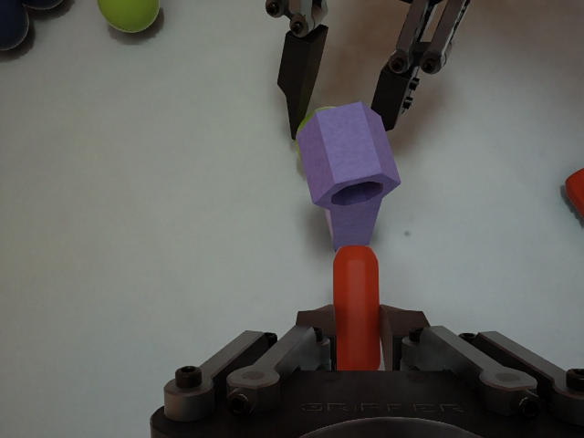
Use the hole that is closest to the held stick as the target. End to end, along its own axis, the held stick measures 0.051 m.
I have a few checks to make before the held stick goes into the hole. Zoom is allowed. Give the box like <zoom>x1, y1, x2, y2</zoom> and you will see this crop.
<zoom>260, 150, 520, 410</zoom>
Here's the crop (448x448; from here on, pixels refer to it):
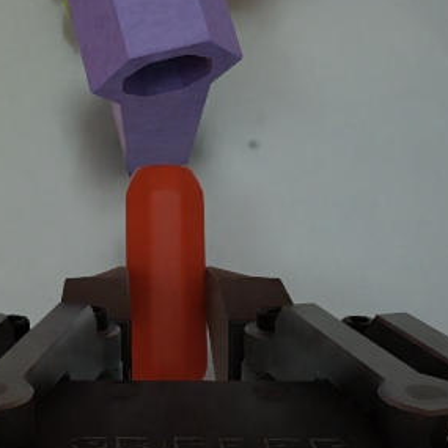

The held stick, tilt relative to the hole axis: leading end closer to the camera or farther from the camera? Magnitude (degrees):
closer, 6.7°

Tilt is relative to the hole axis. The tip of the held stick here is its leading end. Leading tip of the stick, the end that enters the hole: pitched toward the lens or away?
Toward the lens

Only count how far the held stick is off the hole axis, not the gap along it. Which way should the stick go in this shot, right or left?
It should go right.

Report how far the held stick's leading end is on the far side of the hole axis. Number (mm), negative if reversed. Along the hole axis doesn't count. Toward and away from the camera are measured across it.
+12.7

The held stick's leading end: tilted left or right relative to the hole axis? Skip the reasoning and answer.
right

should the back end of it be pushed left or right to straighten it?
right
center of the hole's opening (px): (167, 76)
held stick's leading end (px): (163, 168)
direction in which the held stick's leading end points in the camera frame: [0.01, -0.98, 0.20]
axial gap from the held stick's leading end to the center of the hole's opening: 16.7 mm
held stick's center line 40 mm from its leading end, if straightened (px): (209, 340)
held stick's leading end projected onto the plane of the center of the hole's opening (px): (146, 102)
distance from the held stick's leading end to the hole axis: 14.2 mm
